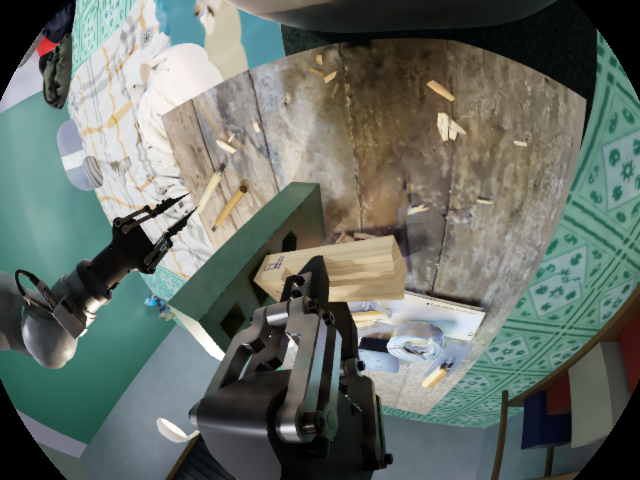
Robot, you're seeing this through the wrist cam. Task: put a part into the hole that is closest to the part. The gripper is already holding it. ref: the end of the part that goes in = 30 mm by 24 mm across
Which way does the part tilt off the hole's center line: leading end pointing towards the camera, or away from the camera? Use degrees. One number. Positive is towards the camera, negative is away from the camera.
-16
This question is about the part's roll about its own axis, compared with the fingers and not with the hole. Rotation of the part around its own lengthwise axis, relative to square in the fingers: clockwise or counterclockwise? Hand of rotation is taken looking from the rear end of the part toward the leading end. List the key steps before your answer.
Across its leading end, its midline runs from [266, 291] to [277, 267]
Square in the fingers, that would run from [264, 289] to [279, 269]
So it's rolled about 11° counterclockwise
Final answer: Counterclockwise
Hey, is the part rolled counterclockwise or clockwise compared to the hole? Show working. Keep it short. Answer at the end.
Across its leading end, its midline runs from [266, 291] to [277, 267]
Matched to the hole, that would run from [264, 289] to [279, 268]
So it's rolled about 11° counterclockwise
Final answer: Counterclockwise
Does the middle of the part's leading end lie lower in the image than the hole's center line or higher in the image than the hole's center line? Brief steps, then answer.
Leading end at [271, 279], hole at [264, 279]
Gap along the axis ≈ 7.3 mm
Pushed straight in, it lands at [264, 276]
Its miss has a component of 2.9 px up in the image
Scale that way ≈ 1.24 px/mm
Offset = 2.9 / 1.24 = 2.3 mm
Final answer: Higher
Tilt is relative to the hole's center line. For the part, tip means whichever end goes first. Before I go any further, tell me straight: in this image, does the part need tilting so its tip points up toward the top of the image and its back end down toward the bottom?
Yes
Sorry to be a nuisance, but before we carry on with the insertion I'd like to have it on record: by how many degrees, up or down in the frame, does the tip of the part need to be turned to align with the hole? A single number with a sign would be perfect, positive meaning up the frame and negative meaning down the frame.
+13°
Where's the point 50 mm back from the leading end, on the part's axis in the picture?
[325, 275]
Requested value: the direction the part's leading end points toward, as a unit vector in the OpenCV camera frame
[-0.83, 0.15, 0.54]
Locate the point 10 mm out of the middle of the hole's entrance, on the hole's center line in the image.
[274, 282]
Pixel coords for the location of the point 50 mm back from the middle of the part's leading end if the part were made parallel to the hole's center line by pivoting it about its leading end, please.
[331, 294]
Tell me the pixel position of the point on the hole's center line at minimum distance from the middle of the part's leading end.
[271, 282]
